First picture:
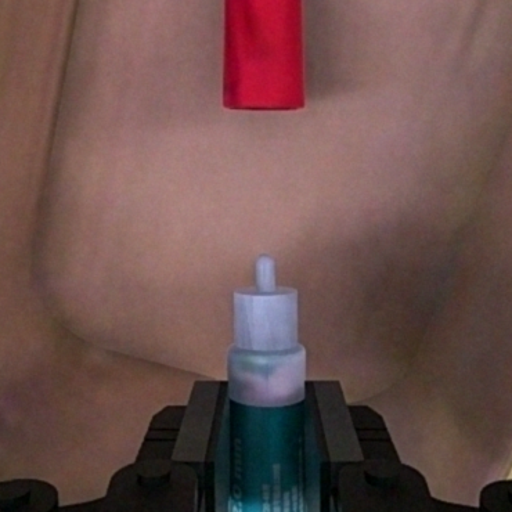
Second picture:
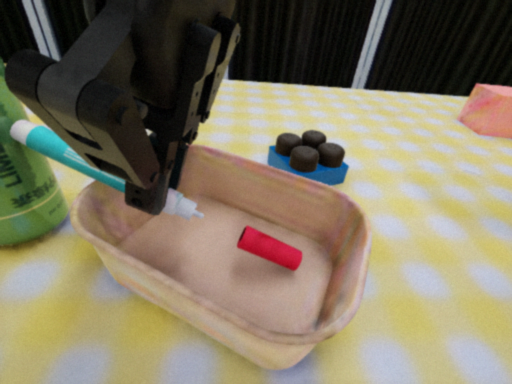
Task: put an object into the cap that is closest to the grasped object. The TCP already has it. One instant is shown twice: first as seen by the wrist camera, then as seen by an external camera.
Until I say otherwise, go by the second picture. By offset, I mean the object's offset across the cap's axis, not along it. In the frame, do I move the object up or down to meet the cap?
down

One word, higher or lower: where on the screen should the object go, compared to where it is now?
lower

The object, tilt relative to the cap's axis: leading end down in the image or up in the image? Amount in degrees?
1° down

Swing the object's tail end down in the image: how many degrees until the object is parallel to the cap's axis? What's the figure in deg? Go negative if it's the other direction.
1

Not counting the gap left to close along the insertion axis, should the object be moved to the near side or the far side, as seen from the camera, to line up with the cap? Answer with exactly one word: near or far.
far

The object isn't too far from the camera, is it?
No, it isn't.

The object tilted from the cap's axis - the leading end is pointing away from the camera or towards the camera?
away

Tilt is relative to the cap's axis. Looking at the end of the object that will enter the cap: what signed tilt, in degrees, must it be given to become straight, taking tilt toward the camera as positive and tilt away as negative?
2°
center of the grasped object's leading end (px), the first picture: [264, 253]
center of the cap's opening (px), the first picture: [263, 108]
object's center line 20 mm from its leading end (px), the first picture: [265, 356]
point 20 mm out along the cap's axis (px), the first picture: [264, 210]
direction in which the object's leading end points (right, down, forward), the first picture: [-0.01, -1.00, 0.01]
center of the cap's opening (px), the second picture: [241, 236]
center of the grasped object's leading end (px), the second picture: [203, 217]
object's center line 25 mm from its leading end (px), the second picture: [168, 200]
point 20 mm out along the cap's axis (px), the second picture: [214, 223]
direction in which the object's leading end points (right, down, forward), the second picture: [0.88, 0.45, 0.14]
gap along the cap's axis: 28.2 mm
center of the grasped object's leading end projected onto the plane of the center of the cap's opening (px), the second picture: [242, 234]
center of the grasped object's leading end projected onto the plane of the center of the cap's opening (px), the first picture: [264, 107]
